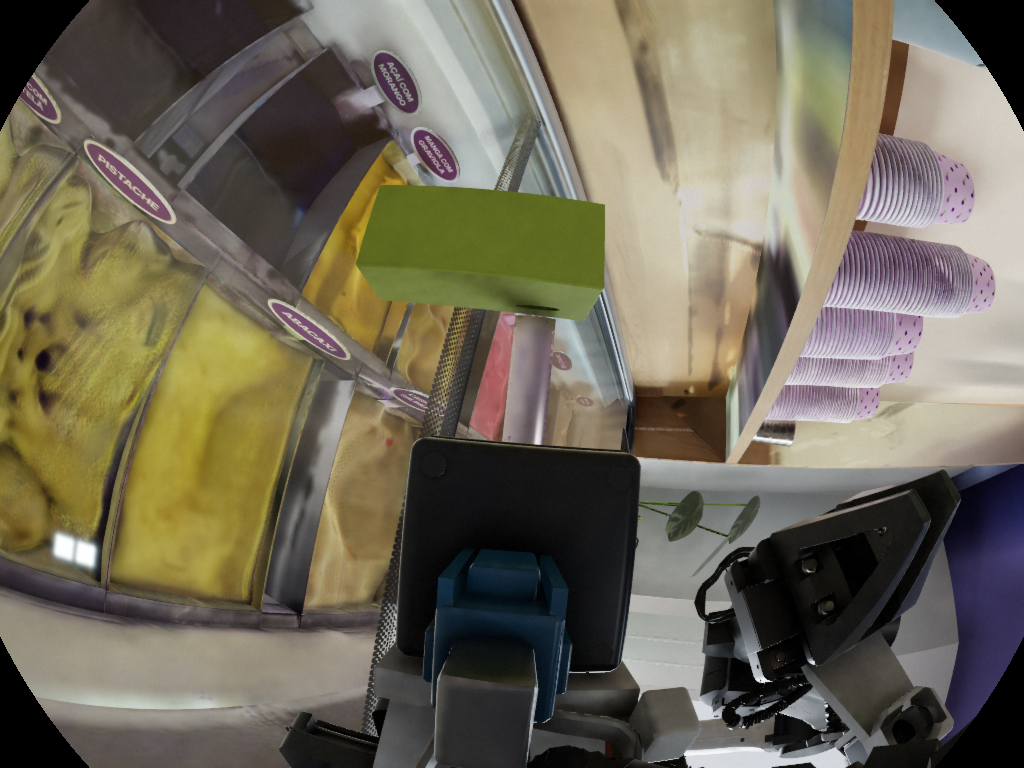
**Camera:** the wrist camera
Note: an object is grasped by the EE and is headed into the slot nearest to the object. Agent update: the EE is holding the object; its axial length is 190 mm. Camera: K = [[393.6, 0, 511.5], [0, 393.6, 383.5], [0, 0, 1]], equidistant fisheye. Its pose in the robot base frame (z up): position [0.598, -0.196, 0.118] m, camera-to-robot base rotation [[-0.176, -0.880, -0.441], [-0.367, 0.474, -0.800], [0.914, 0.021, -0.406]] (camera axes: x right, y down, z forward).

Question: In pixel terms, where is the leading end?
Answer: [535, 317]
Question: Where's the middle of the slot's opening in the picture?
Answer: [538, 307]
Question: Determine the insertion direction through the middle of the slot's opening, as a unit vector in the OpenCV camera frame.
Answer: [0.11, -0.98, 0.19]
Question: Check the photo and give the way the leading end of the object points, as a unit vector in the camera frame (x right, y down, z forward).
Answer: [0.10, -0.99, 0.10]
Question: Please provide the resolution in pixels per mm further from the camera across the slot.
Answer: 1.0
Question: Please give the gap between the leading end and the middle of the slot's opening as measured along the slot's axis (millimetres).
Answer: 2.3
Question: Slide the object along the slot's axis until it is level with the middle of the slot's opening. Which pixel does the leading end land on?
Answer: [536, 312]
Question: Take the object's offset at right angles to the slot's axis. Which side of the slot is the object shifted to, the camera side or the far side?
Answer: The far side, 5.0 mm.
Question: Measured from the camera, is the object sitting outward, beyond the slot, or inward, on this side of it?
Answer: Outward
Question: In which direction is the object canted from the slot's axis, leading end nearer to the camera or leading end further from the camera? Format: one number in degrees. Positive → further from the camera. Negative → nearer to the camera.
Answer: -5
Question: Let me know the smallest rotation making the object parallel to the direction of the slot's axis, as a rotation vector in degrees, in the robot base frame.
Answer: [1, 1, -5]
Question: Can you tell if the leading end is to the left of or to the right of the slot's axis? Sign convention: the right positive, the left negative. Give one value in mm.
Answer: -0.6
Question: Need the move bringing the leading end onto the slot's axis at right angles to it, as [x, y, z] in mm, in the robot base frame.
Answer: [2.9, 3.3, 2.4]
